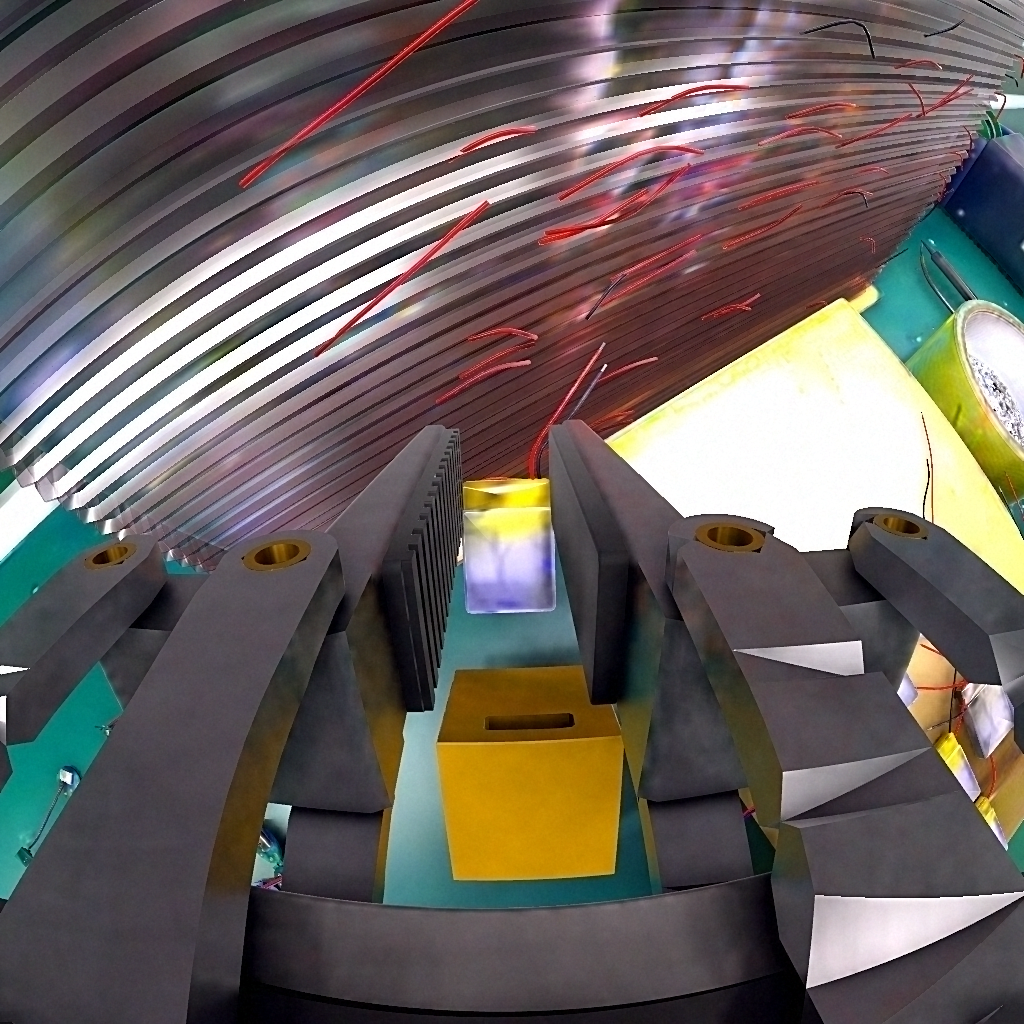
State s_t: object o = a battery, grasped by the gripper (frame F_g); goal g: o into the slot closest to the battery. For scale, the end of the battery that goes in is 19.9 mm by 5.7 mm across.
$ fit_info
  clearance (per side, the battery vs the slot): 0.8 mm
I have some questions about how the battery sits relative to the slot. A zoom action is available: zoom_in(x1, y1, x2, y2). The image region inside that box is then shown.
zoom_in(260, 310, 780, 830)
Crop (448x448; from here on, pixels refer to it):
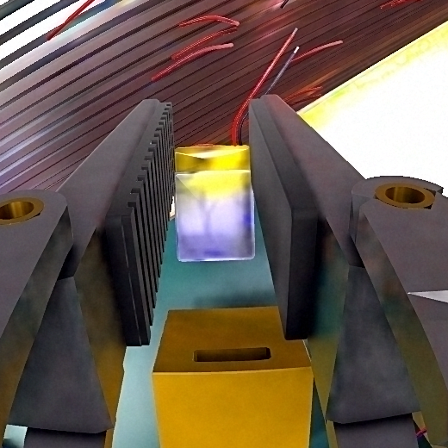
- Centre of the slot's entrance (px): (231, 355)
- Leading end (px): (216, 258)
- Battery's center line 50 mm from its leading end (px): (208, 63)
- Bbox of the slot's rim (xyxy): [192, 347, 271, 362]
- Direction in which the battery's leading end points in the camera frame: [0.04, 0.99, 0.11]
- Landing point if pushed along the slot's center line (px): (220, 352)
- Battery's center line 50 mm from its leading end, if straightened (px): (208, 63)
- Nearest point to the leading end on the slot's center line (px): (228, 259)
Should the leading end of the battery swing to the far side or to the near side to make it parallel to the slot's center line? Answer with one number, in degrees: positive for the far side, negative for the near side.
0
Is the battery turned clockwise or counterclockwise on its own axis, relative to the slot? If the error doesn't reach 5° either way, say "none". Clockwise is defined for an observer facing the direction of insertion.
none
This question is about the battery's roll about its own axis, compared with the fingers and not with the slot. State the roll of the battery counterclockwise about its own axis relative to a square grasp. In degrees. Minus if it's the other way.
-2
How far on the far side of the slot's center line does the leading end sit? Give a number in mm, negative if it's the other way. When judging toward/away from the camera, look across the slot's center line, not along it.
1.6
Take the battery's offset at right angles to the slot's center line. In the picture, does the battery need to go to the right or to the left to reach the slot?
It needs to go to the right.
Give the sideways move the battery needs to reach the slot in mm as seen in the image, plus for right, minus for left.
+3.2 mm
